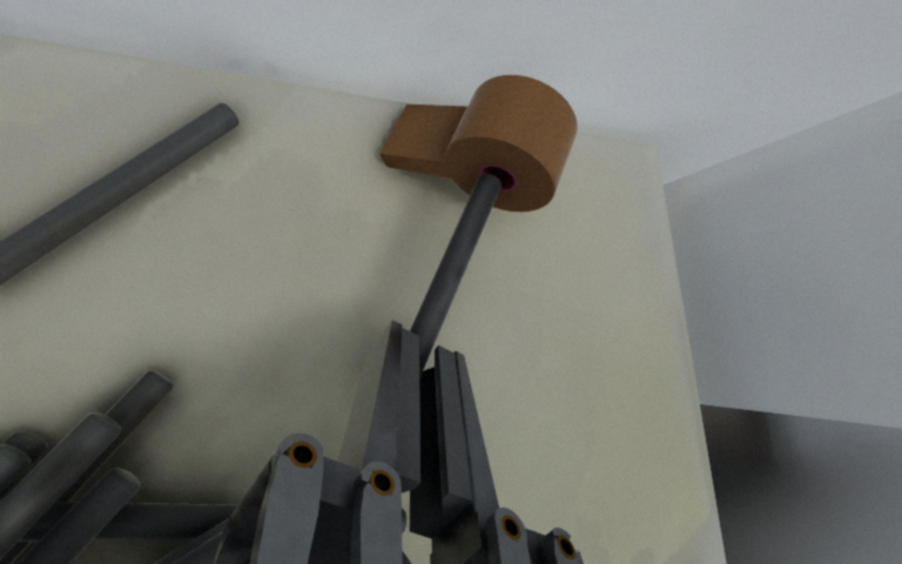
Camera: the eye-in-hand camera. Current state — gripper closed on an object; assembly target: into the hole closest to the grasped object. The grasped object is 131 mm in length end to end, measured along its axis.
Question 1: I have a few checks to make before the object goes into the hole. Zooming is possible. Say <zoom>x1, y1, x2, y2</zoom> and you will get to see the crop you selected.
<zoom>430, 150, 560, 280</zoom>
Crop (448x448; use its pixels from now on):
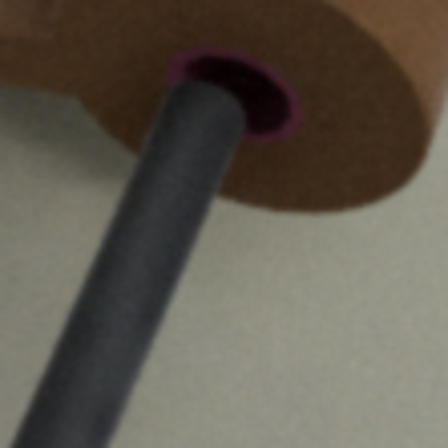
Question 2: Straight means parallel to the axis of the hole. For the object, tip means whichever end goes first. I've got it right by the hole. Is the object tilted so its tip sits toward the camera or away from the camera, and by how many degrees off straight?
Tip toward the camera, 2°
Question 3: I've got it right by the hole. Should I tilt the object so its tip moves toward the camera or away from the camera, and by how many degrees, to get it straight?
Tip away from the camera, 2°
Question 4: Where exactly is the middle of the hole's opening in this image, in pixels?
(233, 96)
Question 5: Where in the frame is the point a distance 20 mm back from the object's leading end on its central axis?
(152, 232)
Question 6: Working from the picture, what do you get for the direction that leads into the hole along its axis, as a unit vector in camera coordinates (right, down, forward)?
[0.37, -0.87, 0.32]
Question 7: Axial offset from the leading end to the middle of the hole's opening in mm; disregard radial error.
1.9 mm
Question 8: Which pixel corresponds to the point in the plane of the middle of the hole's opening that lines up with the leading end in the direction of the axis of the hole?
(214, 89)
